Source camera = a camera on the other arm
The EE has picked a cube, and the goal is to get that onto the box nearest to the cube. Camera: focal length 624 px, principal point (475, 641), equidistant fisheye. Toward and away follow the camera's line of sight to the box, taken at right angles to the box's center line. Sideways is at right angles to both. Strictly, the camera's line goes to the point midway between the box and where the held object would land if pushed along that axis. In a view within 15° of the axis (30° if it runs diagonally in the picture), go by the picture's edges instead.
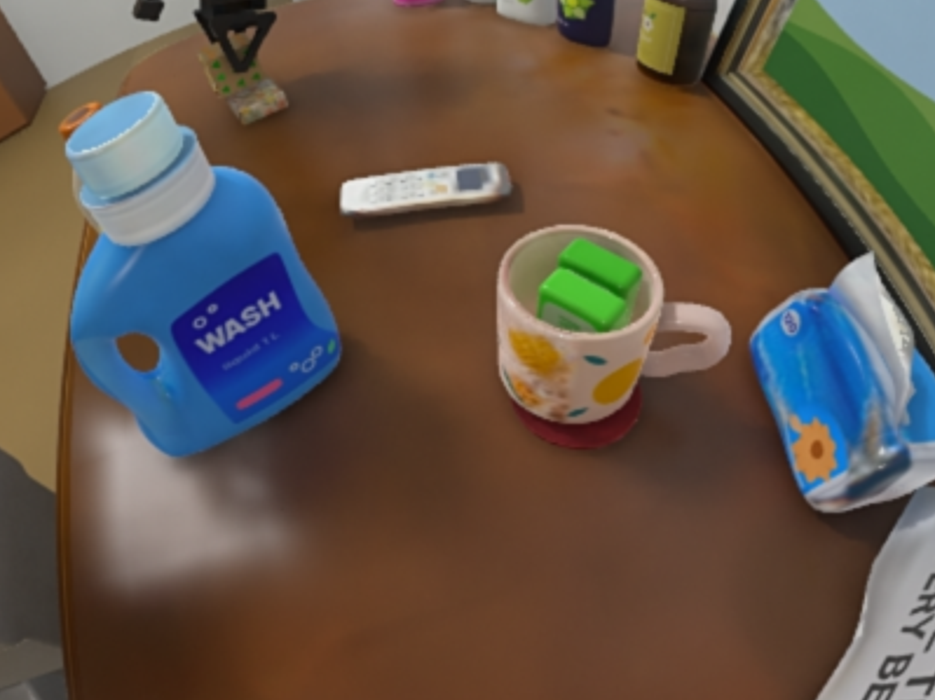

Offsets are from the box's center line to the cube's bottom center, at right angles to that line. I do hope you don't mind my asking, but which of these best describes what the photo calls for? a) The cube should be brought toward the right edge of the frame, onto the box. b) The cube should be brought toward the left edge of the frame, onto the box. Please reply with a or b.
a

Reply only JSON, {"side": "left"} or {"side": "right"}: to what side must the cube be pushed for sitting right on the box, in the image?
{"side": "right"}

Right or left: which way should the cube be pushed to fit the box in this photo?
It should be pushed to the right.
